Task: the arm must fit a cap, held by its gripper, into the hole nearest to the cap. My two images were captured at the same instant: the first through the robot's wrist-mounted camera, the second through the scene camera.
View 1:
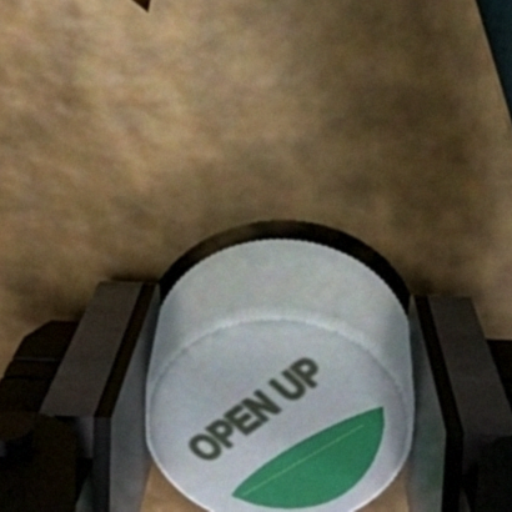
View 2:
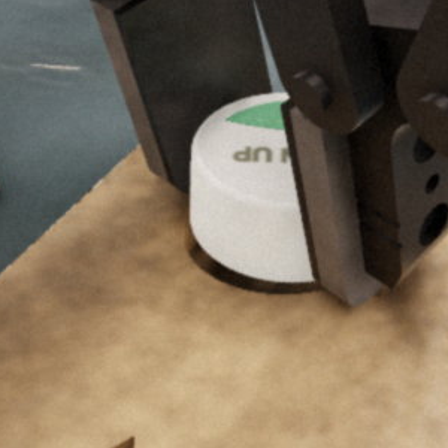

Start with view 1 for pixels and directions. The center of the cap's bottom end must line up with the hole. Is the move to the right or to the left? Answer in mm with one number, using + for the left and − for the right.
0.2
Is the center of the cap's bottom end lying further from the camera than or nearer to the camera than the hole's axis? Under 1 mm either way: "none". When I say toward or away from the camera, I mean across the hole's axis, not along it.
none
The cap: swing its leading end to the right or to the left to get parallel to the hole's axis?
left
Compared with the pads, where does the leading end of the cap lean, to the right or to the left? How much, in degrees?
1° right
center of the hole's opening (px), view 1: (280, 339)
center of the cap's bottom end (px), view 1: (282, 348)
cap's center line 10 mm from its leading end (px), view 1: (279, 403)
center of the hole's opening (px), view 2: (289, 222)
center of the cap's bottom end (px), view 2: (291, 215)
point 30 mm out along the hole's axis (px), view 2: (287, 54)
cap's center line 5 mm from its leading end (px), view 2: (292, 190)
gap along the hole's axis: 1.0 mm
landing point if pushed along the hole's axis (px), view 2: (291, 220)
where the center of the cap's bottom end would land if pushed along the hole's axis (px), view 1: (282, 343)
